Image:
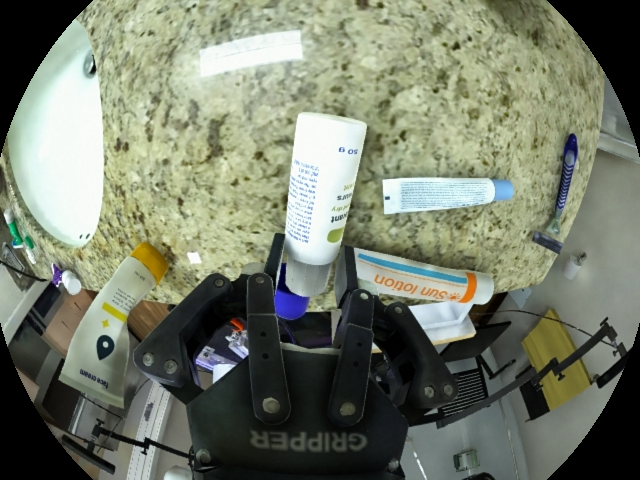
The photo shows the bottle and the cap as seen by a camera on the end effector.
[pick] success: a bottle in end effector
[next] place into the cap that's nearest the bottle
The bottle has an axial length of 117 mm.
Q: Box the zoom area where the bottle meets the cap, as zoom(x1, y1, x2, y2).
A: zoom(180, 100, 410, 330)
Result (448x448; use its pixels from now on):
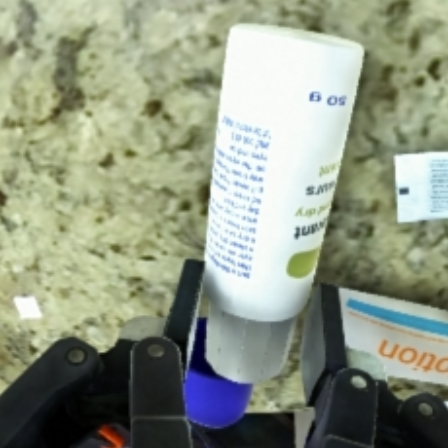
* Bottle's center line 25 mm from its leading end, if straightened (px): (254, 303)
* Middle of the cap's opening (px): (218, 346)

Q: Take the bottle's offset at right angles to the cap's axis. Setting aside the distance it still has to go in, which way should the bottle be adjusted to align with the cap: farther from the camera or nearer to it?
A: Farther

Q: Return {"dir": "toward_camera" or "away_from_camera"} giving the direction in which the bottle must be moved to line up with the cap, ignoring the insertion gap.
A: {"dir": "away_from_camera"}

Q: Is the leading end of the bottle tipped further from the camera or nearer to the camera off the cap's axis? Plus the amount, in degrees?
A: 1.4 deg further

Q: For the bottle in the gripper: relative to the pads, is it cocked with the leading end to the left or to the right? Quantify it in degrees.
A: 3.6 deg right
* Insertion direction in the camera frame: [-0.16, 0.81, 0.56]

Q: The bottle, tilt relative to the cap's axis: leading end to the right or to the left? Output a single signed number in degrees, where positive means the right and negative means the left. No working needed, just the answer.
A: +0.5
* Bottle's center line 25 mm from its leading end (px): (253, 304)
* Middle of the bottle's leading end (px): (245, 352)
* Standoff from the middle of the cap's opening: 7.2 mm
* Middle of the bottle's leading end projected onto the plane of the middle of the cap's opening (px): (243, 364)
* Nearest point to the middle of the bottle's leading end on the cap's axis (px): (219, 333)
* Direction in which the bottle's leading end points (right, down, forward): [-0.15, 0.80, 0.58]
